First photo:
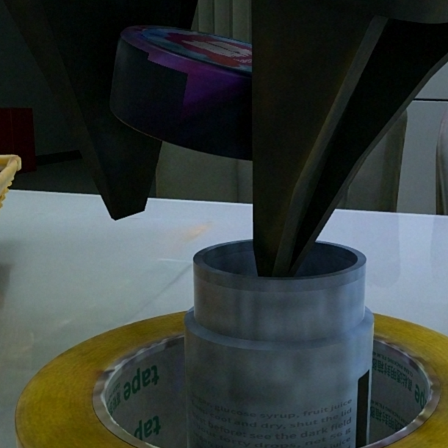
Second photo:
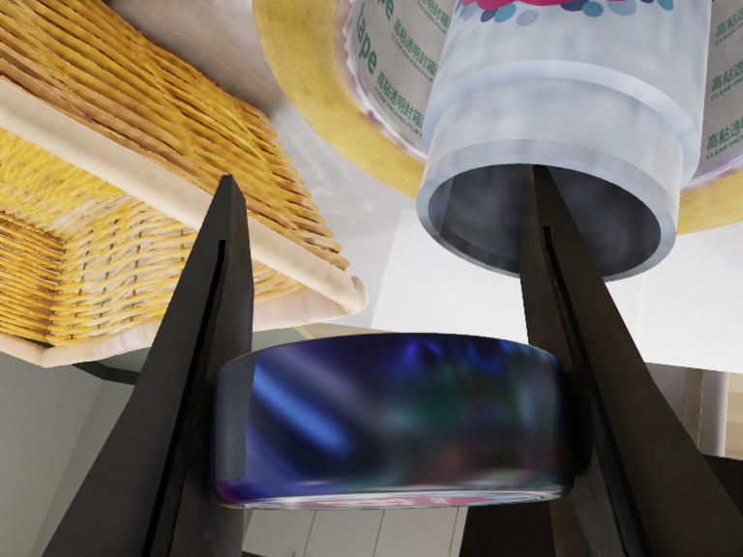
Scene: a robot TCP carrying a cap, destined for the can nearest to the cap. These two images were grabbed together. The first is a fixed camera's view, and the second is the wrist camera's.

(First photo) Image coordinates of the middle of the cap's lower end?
[219, 125]
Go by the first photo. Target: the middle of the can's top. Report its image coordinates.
[280, 256]
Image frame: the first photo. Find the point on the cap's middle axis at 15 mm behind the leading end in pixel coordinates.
[231, 62]
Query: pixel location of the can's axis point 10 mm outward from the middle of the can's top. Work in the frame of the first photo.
[281, 214]
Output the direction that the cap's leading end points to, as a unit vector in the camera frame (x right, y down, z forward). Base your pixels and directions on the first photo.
[-0.25, 0.90, 0.36]
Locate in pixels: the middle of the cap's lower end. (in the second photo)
[387, 378]
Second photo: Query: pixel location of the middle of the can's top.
[538, 229]
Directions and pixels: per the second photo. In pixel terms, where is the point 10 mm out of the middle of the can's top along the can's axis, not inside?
[528, 285]
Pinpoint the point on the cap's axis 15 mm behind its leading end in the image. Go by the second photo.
[391, 485]
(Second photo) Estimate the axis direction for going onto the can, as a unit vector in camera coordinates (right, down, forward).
[0.25, -0.89, 0.37]
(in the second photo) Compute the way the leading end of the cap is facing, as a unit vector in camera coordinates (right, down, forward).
[-0.03, -0.93, 0.36]
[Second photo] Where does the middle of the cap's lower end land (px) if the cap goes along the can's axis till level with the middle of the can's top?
[430, 207]
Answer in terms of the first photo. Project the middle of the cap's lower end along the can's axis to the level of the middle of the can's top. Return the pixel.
[221, 246]
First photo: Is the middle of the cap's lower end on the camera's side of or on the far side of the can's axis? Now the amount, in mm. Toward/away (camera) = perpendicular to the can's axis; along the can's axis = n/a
Far side, 10.2 mm
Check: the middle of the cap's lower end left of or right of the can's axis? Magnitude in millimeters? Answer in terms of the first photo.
Left, 14.1 mm
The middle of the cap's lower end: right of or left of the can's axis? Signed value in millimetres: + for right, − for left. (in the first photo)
-14.1
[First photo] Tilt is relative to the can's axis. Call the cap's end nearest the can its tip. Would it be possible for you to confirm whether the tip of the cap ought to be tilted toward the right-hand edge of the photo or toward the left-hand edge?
It ought to be tilted toward the right-hand edge.
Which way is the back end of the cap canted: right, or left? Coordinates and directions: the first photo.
It's canted right.
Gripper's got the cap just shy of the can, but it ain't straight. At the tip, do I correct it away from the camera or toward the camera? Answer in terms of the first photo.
Toward
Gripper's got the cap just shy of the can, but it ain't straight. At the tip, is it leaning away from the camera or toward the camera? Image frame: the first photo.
Away
